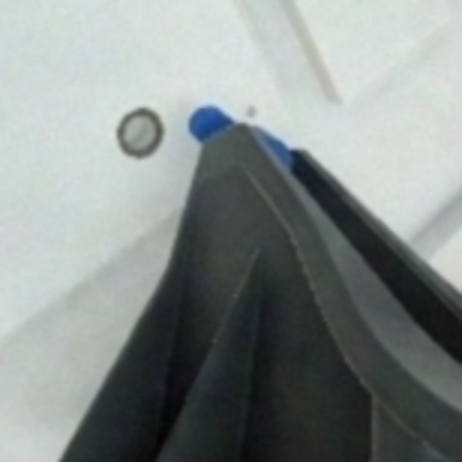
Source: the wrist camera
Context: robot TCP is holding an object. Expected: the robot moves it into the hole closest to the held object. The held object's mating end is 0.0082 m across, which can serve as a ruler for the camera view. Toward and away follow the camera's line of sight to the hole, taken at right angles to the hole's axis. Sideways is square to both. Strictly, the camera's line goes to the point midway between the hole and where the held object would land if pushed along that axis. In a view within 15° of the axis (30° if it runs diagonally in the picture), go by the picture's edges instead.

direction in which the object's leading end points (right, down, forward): [-0.40, -0.28, 0.88]
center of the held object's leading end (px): (205, 122)
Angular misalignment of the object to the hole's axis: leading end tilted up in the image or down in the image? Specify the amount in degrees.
Hard to tell from this view: probably between 22 deg up and 9 deg down. I'd look again from closer, or from another side.
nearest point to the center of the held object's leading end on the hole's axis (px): (184, 162)
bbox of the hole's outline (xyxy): [123, 116, 156, 150]
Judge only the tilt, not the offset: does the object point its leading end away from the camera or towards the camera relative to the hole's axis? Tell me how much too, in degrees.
Hard to tell from this view: somewhere between 11 deg towards and 23 deg away. A closer look or another angle would help.
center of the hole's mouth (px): (140, 133)
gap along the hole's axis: 26 mm
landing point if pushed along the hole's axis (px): (158, 98)
